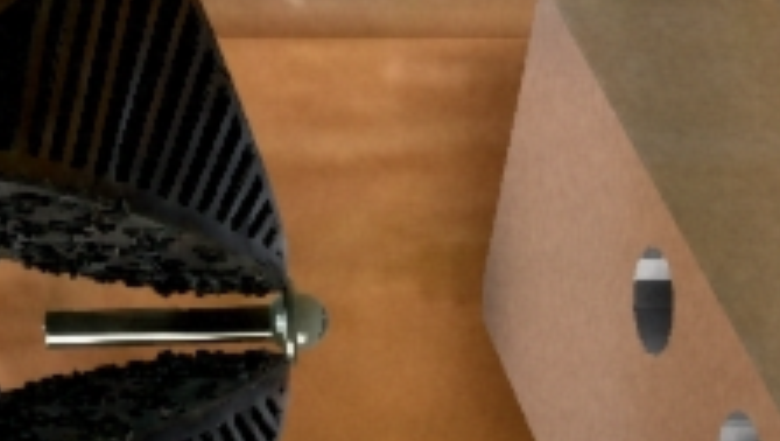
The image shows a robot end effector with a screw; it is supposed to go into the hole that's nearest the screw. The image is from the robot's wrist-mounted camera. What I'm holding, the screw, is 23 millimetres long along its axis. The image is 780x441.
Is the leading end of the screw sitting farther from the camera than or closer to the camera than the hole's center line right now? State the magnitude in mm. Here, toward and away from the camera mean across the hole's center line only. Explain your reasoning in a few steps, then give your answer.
Leading end at [328, 320], hole at [653, 301]
Gap along the axis ≈ 33.1 mm
Pushed straight in, it lands at [681, 308]
Its miss has a component of 27.8 px closer to the camera
Scale that way ≈ 3.75 px/mm
Offset = 27.8 / 3.75 = 7.4 mm
Answer: 7.4 mm closer
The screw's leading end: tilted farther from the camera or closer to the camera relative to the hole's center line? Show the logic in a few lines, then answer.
If it were straight, the screw would be seen about 77° from end-on
It's seen about 89° from end-on
Its back end leans 89 - 77 = 12° farther from the camera, so its leading end points closer to the camera
Answer: Closer
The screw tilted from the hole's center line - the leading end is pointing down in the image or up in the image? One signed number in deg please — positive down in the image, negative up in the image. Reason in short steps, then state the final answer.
Leading end at [328, 320]
20 mm back along its center line: [80, 329]
If it were straight, that would be at [82, 328]
The difference has a component of 0.7 px down in the image
At about 11.76 px/mm, that's 0.7 / 11.76 = 0.1 mm
Its back end leans asin(0.1 / 20) = 0° that way
Answer: 0
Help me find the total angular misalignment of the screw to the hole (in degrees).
12
